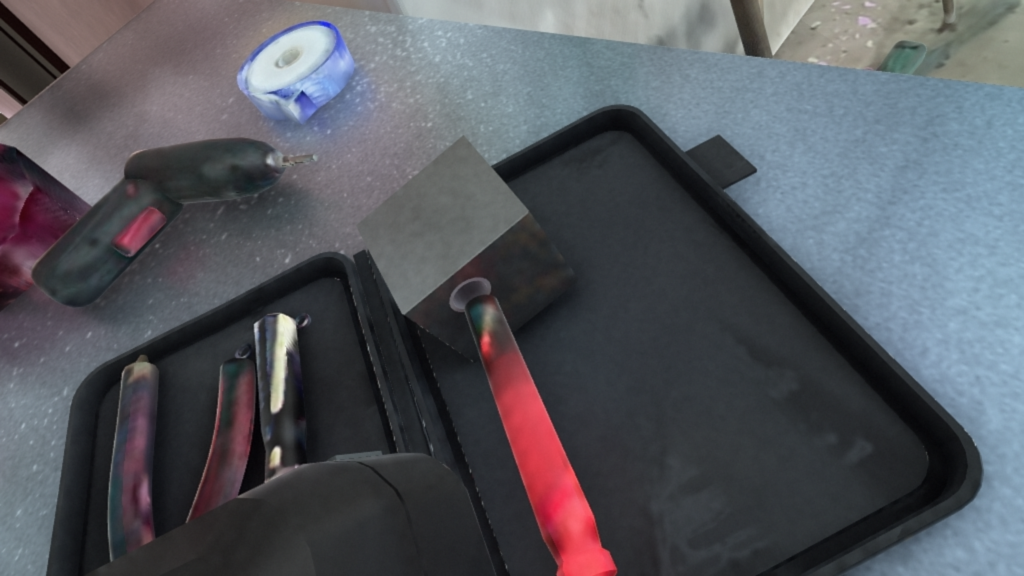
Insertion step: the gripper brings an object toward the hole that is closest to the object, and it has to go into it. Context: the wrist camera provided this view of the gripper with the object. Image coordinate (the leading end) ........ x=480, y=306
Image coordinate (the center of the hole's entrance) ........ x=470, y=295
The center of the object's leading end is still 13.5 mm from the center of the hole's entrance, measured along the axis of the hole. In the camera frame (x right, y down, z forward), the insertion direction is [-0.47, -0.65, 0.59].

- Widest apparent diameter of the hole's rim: 38 px
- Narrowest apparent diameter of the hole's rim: 24 px
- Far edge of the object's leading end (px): x=486, y=314
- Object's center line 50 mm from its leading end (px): x=526, y=421
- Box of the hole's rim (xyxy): [453, 280, 487, 309]
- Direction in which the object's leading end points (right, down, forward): [-0.33, -0.73, 0.60]
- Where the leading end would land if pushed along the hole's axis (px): x=465, y=283
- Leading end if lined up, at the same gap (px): x=485, y=317

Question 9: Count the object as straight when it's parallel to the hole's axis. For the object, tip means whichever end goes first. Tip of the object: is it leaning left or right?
Right.

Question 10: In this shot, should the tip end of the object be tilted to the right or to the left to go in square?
It should be tilted to the left.

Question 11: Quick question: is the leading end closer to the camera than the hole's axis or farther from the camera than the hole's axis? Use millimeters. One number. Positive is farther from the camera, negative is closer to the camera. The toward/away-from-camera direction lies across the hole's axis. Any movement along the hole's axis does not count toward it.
-8.0
